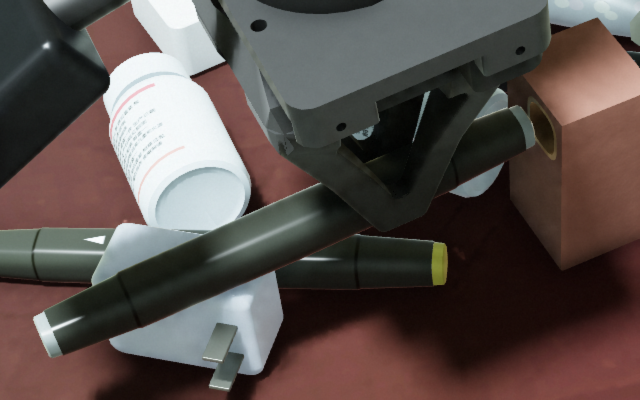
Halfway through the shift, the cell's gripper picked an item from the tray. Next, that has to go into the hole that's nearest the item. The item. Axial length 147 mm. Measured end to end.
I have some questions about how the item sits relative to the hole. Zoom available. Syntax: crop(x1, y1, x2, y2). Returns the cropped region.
crop(420, 50, 550, 180)
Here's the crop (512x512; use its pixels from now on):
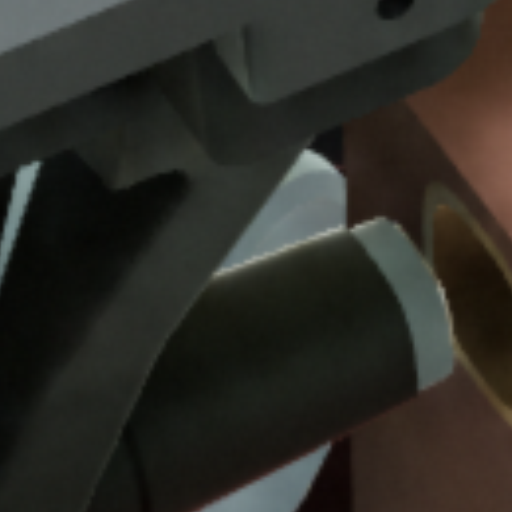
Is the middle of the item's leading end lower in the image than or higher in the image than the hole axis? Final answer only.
Higher
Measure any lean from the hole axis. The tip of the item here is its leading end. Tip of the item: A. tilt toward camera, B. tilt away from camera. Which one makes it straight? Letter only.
B
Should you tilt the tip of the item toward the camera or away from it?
away
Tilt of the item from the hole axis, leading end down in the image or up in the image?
Up
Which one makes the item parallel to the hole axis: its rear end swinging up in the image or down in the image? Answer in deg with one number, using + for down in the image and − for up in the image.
-2
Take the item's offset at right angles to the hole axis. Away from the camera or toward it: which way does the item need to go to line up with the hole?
toward
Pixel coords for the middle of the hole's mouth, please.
(480, 308)
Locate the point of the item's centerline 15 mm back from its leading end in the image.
(234, 376)
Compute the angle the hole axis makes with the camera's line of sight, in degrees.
71°
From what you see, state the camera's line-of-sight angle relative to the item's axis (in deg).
75°
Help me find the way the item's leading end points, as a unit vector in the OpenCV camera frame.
[0.91, -0.40, 0.14]
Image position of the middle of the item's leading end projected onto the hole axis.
(443, 322)
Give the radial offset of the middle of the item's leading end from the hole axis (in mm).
3.1 mm
